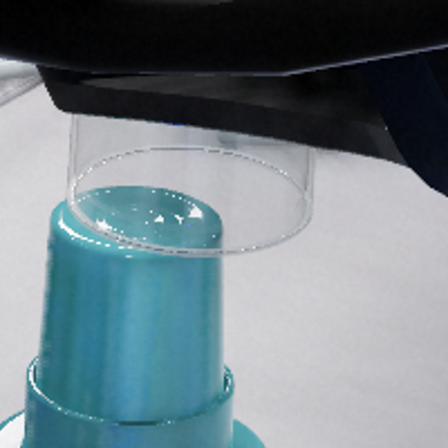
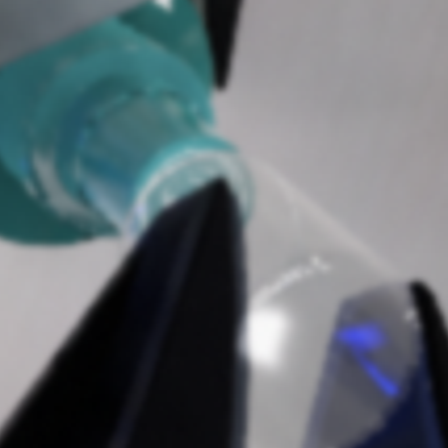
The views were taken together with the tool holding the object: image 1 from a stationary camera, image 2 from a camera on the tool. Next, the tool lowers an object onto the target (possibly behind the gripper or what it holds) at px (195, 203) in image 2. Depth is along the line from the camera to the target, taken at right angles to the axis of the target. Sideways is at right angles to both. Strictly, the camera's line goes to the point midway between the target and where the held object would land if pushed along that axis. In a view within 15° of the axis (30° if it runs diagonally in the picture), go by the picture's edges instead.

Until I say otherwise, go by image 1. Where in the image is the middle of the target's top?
(137, 217)
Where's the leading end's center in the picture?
(190, 201)
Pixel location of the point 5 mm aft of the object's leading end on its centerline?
(193, 147)
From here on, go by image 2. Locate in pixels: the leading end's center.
(211, 244)
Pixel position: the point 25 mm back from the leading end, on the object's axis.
(322, 359)
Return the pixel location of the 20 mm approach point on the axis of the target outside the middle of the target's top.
(280, 278)
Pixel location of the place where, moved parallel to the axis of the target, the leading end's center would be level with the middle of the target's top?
(205, 239)
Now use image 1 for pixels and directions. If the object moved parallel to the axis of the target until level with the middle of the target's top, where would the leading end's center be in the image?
(189, 219)
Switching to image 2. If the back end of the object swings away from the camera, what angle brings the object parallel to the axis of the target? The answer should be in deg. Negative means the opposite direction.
0
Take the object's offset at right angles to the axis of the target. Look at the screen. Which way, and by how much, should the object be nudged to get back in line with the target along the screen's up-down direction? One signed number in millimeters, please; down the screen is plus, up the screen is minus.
-2.1 mm
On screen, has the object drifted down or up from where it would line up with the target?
Down
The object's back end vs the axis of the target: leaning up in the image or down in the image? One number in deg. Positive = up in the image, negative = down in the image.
-1
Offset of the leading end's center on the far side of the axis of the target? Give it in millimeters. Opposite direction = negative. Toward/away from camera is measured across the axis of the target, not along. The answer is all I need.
+3.8
